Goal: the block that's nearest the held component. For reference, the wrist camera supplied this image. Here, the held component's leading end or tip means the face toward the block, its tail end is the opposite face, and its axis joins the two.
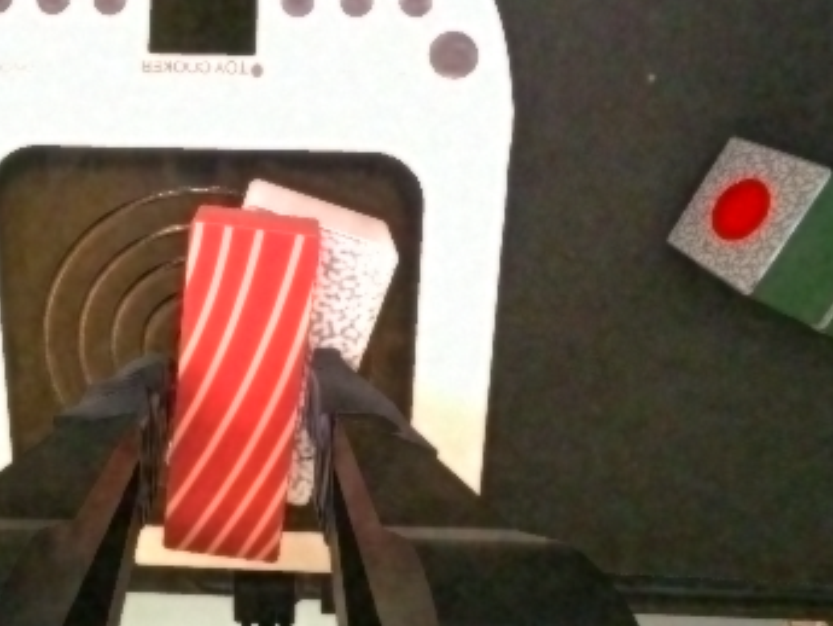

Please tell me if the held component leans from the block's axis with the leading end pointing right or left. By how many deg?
0 degrees
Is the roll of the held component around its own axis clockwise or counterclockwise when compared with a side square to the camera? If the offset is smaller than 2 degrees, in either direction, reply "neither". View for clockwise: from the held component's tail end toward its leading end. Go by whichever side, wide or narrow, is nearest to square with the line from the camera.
Counterclockwise
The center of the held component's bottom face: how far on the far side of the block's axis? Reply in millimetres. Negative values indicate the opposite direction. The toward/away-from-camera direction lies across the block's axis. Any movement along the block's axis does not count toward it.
-3.3
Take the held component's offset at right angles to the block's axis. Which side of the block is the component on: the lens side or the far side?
the lens side
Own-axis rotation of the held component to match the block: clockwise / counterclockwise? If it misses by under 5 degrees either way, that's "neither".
Clockwise
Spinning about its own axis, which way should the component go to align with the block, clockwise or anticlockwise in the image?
It should go clockwise.
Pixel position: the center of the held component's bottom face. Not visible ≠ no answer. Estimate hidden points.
x=241, y=373
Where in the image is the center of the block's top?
x=276, y=363
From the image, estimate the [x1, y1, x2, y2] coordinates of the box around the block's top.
[160, 199, 404, 511]
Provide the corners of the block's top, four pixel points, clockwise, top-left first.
x=243, y=199, x=404, y=249, x=306, y=511, x=160, y=467
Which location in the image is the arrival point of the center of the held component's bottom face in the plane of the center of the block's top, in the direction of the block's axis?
x=246, y=346
